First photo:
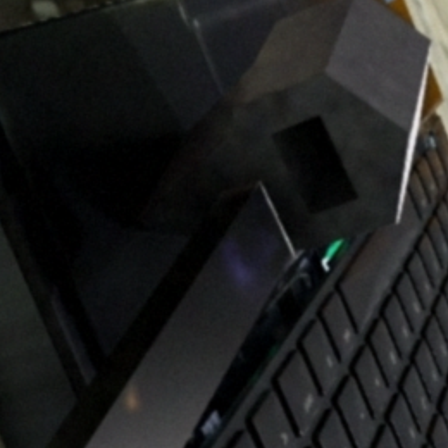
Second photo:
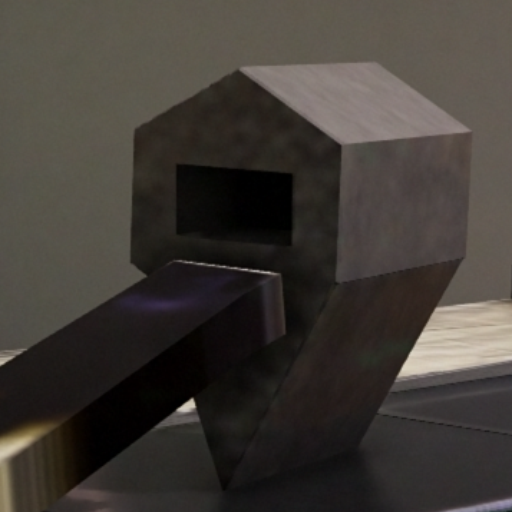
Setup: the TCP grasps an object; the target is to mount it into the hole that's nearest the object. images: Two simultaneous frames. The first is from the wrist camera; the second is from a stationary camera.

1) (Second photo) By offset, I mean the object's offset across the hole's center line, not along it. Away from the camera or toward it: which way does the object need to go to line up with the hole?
away

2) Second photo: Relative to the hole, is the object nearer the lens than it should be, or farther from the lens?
Nearer

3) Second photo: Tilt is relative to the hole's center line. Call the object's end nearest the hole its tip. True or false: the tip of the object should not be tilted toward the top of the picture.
True

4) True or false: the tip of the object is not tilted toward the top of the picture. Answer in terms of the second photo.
False

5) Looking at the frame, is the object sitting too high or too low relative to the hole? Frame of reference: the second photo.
Too low
